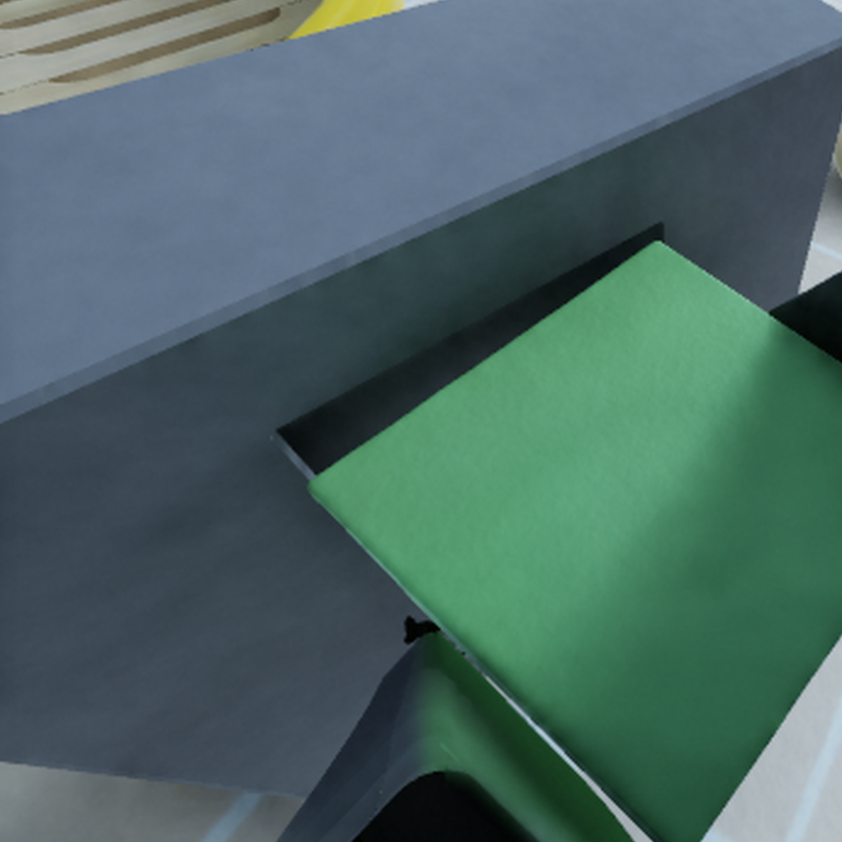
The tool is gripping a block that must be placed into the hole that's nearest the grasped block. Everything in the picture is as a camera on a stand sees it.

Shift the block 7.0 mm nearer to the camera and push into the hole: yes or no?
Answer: No. That move goes the wrong way. Swing the block's back end 6 degrees to the left, pivoting on its leading end. Move the block 7.0 mm further from the camera. Then push it straight in.
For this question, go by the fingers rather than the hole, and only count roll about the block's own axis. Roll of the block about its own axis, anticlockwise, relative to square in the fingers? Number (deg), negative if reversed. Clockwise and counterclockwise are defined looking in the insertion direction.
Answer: +1
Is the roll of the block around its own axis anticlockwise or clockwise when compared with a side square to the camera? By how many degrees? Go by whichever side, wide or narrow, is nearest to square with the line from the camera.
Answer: 16 degrees clockwise
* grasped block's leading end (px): (539, 443)
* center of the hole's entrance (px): (530, 421)
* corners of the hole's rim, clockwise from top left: (261, 437), (664, 219), (662, 413), (416, 594)
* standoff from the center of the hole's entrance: 6.7 mm
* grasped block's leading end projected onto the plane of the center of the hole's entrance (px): (500, 401)
